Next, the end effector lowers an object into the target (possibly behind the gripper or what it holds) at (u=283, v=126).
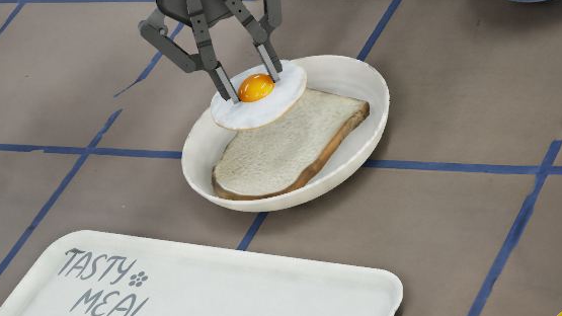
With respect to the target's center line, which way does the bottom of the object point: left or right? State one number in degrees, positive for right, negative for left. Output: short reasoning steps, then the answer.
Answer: Bottom at (260, 97)
10 mm back along its center line: (256, 88)
If it were straight, that would be at (256, 88)
The difference has a component of 0.2 px left
At about 1.13 px/mm, that's 0.2 / 1.13 = 0.2 mm
Its tail end leans asin(0.2 / 10) = 1° that way, so its bottom points right
=> 1
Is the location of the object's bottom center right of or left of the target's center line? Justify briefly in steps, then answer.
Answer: Bottom at (260, 97), target at (283, 126)
Gap along the axis ≈ 33.4 mm
Pushed straight in, it lands at (274, 125)
Its miss has a component of 8.0 px left
Scale that way ≈ 1.12 px/mm
Offset = 8.0 / 1.12 = 7.1 mm
=> left
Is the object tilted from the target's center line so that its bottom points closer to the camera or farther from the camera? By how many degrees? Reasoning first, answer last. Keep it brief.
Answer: If it were straight, the object would be seen about 56° from end-on
It's seen about 58° from end-on
Its tail end leans 58 - 56 = 2° farther from the camera, so its bottom points closer to the camera
=> closer, 2 degrees
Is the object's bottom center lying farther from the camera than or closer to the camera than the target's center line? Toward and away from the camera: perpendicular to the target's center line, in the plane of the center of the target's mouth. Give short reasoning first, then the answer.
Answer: Bottom at (260, 97), target at (283, 126)
Gap along the axis ≈ 33.4 mm
Pushed straight in, it lands at (274, 125)
Its miss has a component of 5.2 px farther from the camera
Scale that way ≈ 0.63 px/mm
Offset = 5.2 / 0.63 = 8.3 mm
=> farther
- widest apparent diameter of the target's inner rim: 214 px
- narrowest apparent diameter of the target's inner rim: 121 px
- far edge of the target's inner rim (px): (258, 74)
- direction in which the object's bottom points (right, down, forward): [0.37, 0.74, 0.56]
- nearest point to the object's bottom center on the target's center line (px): (270, 98)
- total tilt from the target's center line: 1 degree
